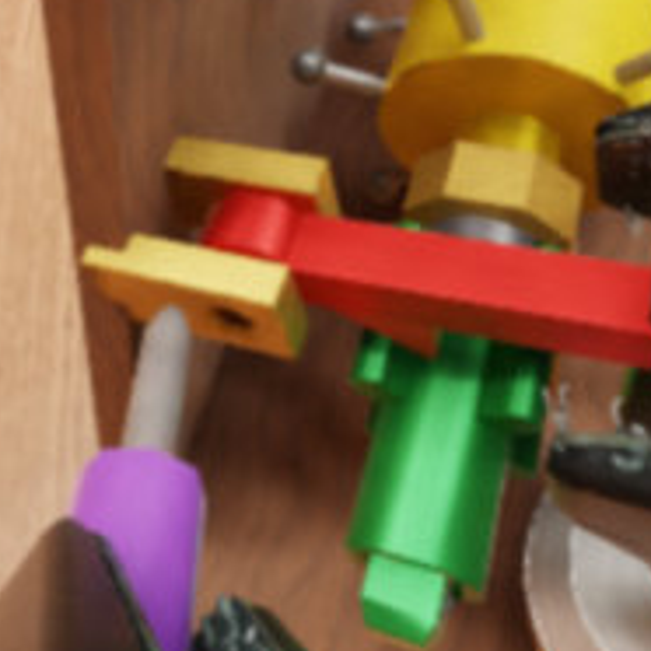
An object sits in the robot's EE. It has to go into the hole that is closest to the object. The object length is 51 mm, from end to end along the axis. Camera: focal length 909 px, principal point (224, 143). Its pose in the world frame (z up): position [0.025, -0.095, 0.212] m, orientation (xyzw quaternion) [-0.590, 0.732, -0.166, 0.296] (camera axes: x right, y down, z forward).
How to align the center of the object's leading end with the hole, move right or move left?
right
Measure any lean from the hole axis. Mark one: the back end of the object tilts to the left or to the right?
right
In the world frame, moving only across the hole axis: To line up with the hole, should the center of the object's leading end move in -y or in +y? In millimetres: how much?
-y, 5.0 mm
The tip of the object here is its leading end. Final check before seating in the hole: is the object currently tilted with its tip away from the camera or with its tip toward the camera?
It is tilted with its tip 24° away from the camera.
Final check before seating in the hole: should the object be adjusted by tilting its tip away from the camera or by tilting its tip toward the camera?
It should be adjusted by tilting its tip 24° toward the camera.
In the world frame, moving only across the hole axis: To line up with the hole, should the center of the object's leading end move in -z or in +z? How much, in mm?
-z, 5.4 mm
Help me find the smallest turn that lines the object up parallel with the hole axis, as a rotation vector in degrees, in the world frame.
[-8, -16, -19]
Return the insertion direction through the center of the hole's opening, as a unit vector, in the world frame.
[0.88, -0.47, 0.00]
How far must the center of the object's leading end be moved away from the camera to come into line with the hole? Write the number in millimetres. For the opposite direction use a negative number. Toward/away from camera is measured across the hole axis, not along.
2.7
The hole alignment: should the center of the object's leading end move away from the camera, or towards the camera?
away
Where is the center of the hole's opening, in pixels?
(229, 321)
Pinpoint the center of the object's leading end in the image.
(172, 312)
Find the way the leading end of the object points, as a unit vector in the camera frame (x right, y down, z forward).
[0.08, -0.58, 0.81]
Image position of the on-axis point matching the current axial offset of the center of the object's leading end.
(222, 340)
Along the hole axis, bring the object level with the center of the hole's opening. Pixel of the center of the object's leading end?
(180, 293)
